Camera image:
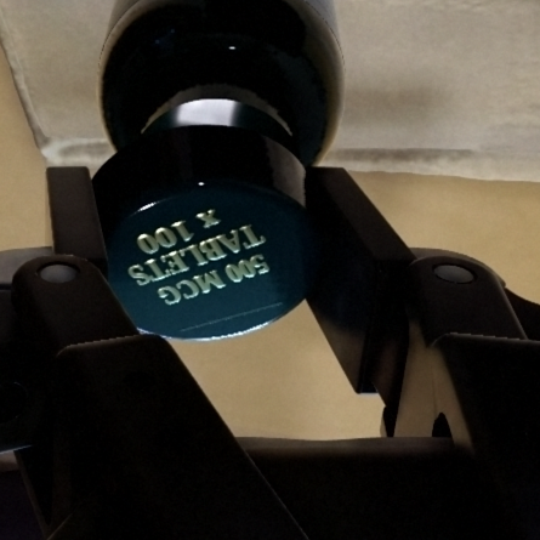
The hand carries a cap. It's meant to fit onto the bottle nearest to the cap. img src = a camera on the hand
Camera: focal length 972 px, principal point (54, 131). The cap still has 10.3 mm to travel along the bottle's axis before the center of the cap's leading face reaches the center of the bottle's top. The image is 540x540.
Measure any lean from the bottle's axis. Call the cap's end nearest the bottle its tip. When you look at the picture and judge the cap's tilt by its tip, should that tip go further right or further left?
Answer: The tip should go further right.

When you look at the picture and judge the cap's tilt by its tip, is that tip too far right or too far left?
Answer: The tip is too far left.

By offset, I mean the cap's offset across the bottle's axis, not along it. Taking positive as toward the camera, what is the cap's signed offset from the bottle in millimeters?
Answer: -1.0 mm

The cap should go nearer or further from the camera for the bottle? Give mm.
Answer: Nearer, 1.0 mm.

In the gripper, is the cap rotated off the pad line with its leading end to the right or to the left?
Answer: right

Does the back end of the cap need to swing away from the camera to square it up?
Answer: No

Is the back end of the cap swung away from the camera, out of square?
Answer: Yes

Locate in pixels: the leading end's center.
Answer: (195, 209)

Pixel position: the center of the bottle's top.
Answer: (215, 170)

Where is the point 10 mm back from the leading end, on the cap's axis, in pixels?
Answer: (201, 252)

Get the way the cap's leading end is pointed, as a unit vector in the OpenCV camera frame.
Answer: [0.01, -0.65, 0.76]

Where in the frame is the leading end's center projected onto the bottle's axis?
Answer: (214, 205)

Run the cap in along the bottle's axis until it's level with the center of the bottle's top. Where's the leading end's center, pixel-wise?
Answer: (197, 174)
